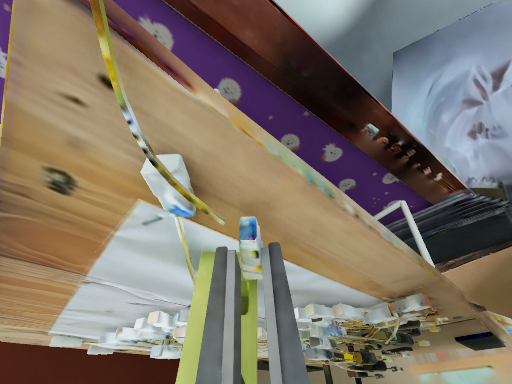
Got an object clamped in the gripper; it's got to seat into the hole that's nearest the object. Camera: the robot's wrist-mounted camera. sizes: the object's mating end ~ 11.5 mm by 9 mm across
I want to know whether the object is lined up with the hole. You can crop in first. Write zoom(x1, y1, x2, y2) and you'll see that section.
zoom(150, 190, 330, 370)
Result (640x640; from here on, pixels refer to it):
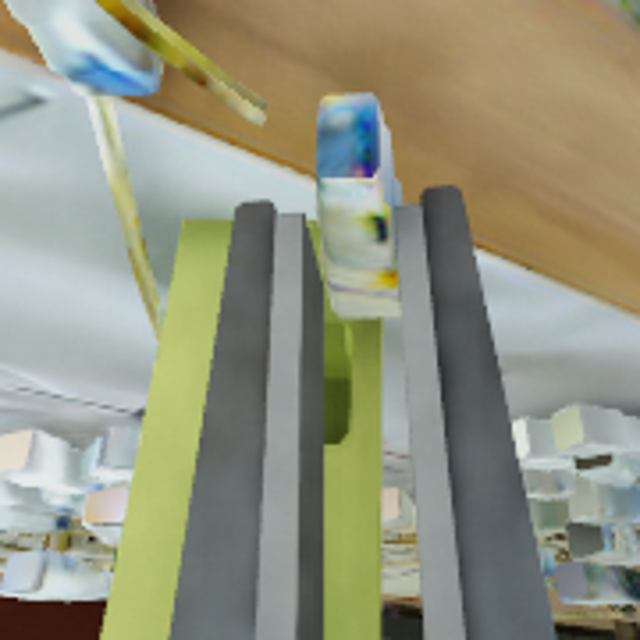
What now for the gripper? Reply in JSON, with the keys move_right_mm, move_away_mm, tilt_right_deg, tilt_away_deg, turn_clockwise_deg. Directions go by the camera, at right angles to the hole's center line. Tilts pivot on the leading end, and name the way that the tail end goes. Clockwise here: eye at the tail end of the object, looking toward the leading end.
{"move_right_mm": -10.3, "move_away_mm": -4.4, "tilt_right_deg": 3, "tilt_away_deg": 0, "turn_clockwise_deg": 1}
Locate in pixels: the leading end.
(370, 273)
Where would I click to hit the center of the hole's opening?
(302, 379)
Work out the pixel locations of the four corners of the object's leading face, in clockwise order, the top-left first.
(335, 232), (405, 229), (408, 318), (332, 321)
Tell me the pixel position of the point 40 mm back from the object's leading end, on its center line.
(338, 73)
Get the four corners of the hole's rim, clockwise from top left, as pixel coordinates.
(259, 321), (353, 322), (349, 444), (245, 443)
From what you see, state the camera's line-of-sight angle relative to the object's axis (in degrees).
25°
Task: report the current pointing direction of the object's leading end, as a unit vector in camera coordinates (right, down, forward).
[0.07, 0.68, 0.73]
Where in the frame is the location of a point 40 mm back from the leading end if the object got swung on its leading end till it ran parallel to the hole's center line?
(364, 68)
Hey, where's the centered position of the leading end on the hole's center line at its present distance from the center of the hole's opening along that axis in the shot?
(289, 321)
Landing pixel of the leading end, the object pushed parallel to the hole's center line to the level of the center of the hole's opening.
(372, 335)
